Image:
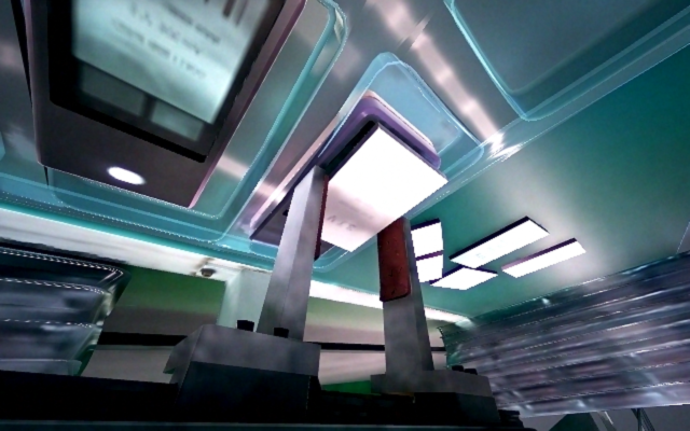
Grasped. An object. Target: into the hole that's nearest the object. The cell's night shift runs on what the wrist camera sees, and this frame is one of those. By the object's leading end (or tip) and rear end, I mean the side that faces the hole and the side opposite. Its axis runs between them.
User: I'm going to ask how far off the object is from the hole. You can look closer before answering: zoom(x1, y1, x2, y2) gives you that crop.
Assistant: zoom(240, 10, 520, 290)
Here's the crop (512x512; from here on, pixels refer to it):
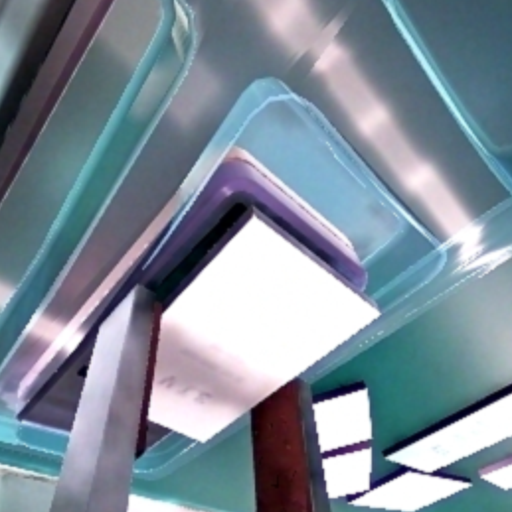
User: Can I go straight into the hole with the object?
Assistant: Not yet. Tilt the object's rear end 5° right and 6° to the far side, pivoting on its leading end. Move the object 3.2 mm left and 1.9 mm to the far side. Then slide it straight in.
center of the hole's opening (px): (206, 333)
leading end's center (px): (221, 345)
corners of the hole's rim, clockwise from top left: (238, 198), (356, 287), (188, 413), (73, 374)
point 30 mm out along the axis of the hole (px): (225, 426)
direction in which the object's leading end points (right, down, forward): [-0.03, -0.74, 0.67]
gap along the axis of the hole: 6.8 mm
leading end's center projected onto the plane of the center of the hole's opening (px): (217, 326)
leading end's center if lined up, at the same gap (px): (210, 352)
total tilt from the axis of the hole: 8°
